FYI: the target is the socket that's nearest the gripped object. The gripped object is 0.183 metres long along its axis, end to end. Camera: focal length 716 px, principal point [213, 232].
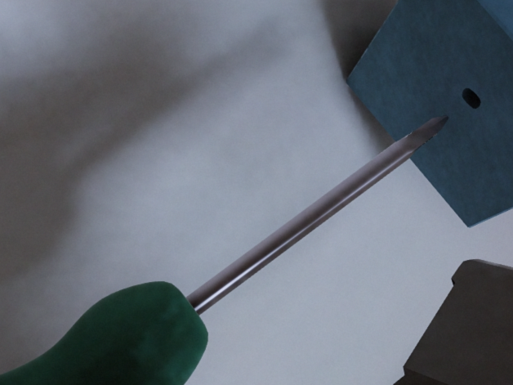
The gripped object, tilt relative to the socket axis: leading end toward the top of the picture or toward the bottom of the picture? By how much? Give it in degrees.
down, 2 deg
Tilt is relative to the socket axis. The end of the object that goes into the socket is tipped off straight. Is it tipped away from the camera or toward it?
toward
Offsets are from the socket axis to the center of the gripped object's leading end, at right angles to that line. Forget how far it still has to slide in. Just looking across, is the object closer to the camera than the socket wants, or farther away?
closer
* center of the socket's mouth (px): [471, 98]
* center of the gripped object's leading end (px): [447, 116]
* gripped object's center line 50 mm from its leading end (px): [279, 241]
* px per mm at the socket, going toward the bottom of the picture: 4.1
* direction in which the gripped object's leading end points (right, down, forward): [0.80, -0.58, 0.14]
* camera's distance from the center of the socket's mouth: 18.8 cm
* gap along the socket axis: 10 mm
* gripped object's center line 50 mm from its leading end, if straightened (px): [284, 245]
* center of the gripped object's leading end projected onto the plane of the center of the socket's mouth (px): [478, 92]
